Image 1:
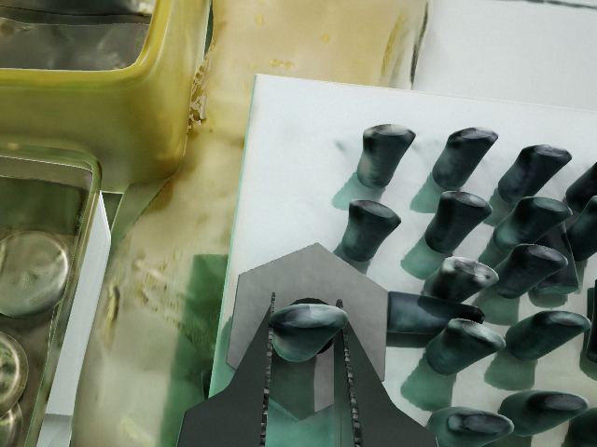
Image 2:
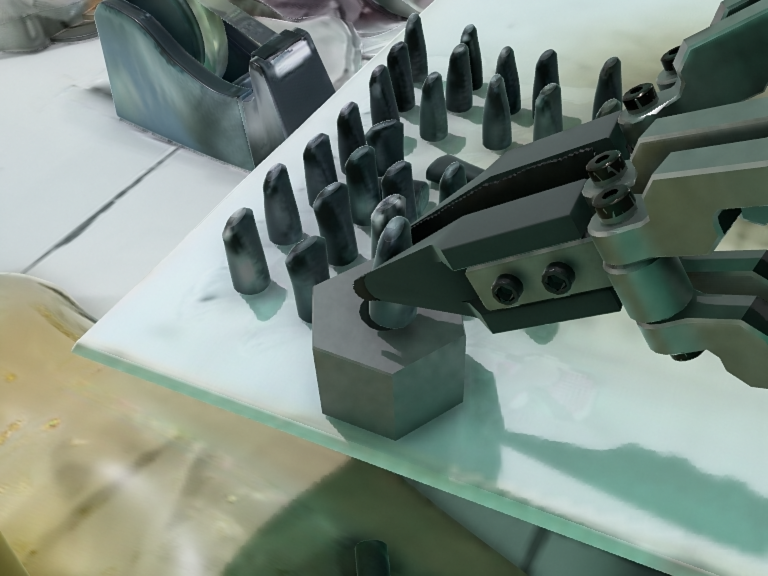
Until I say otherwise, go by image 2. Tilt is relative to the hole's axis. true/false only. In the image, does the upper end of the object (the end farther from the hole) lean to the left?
false
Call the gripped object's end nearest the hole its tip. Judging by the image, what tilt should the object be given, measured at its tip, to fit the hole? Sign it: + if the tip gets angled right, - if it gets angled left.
2.8°
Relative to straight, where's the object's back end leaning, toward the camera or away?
It's leaning away from the camera.
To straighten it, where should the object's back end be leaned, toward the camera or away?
It should be leaned toward the camera.
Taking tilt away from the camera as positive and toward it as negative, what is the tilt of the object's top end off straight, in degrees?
+1.8°
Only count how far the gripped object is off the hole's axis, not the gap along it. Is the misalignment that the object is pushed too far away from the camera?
No
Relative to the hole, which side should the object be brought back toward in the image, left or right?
Left
